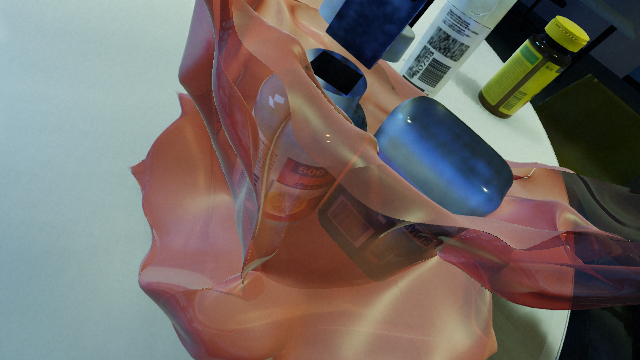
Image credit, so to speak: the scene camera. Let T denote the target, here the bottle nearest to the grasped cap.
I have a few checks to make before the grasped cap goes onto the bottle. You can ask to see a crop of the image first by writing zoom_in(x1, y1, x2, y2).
zoom_in(270, 0, 450, 180)
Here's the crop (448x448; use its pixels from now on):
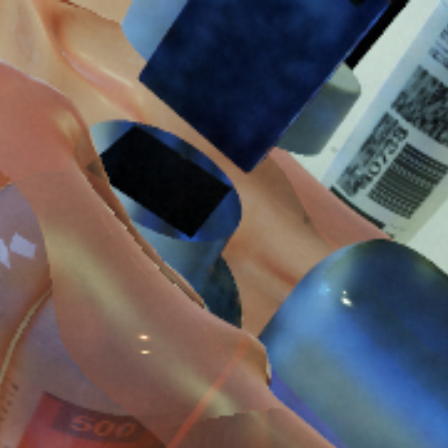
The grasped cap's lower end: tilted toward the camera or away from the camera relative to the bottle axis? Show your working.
If it were straight, the grasped cap would be seen about 66° from end-on
It's seen about 78° from end-on
Its rear end leans 78 - 66 = 12° away from the camera, so its lower end points toward the camera
Final answer: Toward
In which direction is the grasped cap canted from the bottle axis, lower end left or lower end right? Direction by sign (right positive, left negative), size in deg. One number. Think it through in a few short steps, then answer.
Lower end at [225, 84]
10 mm back along its center line: [258, 27]
If it were straight, that would be at [254, 29]
The difference has a component of 3.7 px right
At about 6.28 px/mm, that's 3.7 / 6.28 = 0.6 mm
Its rear end leans asin(0.6 / 10) = 3° that way, so its lower end points left
Final answer: -3
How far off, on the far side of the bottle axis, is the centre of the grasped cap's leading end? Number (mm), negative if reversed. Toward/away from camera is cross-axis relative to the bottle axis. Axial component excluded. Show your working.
Lower end at [225, 84], bottle at [162, 178]
Gap along the axis ≈ 15.0 mm
Pushed straight on, it lands at [186, 158]
Its miss has a component of 29.7 px away from the camera
Scale that way ≈ 2.93 px/mm
Offset = 29.7 / 2.93 = 10.1 mm
Final answer: 10.1
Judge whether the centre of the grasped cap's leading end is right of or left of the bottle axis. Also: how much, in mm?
2.2 mm right
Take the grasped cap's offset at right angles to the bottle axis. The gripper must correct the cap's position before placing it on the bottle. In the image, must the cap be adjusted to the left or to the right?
To the left
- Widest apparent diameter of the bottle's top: 182 px
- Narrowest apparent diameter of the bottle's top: 96 px
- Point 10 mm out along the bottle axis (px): [186, 129]
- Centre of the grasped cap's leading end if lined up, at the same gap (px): [200, 102]
